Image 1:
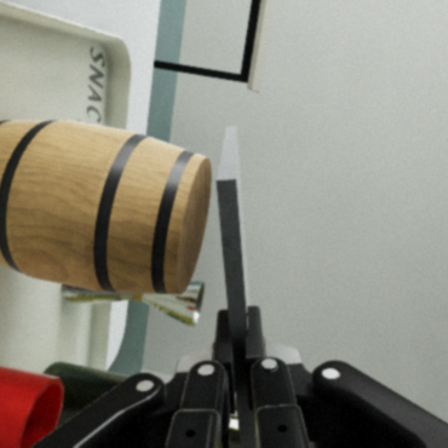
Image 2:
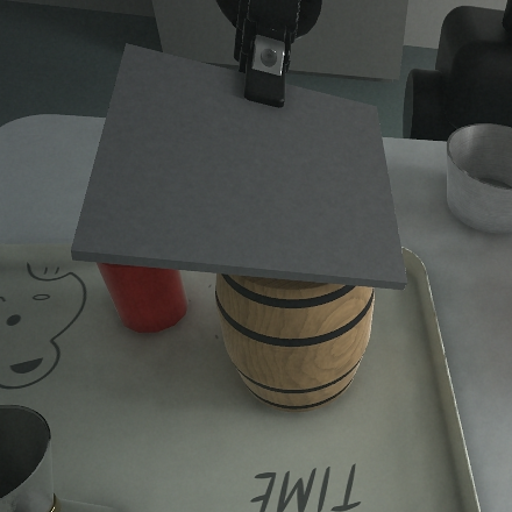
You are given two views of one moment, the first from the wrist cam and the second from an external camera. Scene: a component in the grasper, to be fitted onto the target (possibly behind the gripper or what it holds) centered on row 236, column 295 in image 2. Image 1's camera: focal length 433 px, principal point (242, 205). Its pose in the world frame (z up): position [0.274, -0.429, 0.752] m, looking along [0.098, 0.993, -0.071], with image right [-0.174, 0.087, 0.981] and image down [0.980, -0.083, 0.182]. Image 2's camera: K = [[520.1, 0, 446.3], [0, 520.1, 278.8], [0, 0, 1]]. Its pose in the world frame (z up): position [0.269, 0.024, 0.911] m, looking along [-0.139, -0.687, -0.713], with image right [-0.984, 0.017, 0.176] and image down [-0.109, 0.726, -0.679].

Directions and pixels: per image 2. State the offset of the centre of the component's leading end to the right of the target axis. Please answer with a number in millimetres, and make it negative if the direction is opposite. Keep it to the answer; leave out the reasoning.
-15.4
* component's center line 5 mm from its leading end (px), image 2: (262, 161)
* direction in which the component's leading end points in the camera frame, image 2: [-0.41, 0.57, 0.71]
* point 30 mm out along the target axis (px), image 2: (294, 192)
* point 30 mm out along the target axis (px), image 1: (247, 235)
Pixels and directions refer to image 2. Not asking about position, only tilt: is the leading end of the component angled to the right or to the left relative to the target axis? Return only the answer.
left
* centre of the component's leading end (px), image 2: (261, 168)
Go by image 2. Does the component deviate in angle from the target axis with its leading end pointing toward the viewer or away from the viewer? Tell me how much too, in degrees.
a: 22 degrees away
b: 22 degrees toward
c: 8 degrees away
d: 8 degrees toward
c
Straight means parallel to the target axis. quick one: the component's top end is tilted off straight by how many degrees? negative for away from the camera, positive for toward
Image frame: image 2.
+8°
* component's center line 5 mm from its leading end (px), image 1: (243, 277)
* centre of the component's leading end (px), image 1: (234, 278)
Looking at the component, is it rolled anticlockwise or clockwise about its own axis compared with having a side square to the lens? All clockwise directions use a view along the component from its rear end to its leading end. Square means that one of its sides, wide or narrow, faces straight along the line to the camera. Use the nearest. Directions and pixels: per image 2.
anticlockwise
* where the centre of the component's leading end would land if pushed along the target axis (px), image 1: (182, 268)
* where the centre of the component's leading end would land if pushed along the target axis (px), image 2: (264, 209)
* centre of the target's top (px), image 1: (195, 225)
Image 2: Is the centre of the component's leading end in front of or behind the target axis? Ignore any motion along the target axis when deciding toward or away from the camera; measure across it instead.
behind
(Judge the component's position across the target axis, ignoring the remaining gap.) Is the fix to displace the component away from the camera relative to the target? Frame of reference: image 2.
No
